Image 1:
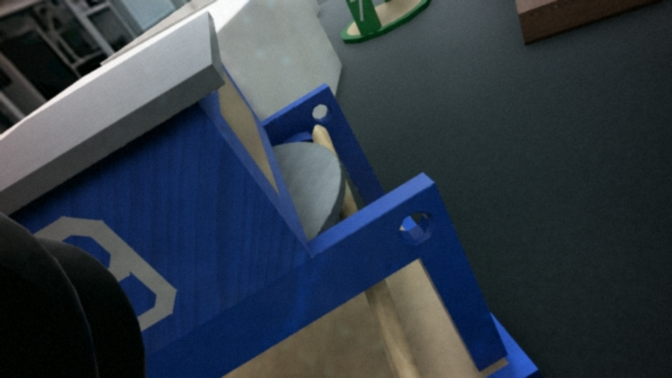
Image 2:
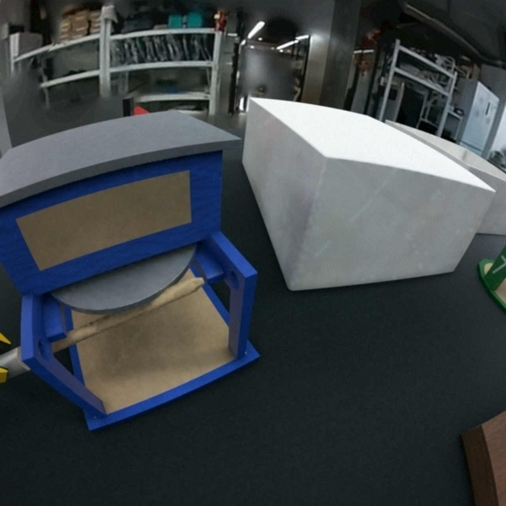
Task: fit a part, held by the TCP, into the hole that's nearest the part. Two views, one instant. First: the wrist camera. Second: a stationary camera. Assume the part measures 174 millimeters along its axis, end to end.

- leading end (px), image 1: [317, 127]
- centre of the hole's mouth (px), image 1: [321, 113]
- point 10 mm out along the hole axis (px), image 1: [326, 119]
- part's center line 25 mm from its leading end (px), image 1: [328, 158]
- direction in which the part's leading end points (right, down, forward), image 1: [-0.25, -0.69, 0.68]
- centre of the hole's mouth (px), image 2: [233, 279]
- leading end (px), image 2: [203, 280]
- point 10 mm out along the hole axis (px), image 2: [218, 285]
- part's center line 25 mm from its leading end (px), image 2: [163, 298]
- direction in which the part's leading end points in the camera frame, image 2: [0.90, -0.40, 0.19]
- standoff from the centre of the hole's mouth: 15.9 mm
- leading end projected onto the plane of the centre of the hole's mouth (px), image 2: [228, 270]
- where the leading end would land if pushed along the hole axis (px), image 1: [310, 117]
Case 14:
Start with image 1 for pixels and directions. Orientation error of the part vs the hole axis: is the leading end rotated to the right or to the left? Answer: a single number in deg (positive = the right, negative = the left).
1
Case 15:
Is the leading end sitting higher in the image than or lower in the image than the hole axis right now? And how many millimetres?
lower, 1.9 mm
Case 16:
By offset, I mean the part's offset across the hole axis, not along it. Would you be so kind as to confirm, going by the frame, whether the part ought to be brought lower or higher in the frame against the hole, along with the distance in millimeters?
Higher, 1.9 mm
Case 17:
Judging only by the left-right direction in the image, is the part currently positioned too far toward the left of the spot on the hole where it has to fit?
Yes
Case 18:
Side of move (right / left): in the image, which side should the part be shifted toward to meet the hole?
Right
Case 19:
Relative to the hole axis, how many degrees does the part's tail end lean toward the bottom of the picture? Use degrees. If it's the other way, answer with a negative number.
17
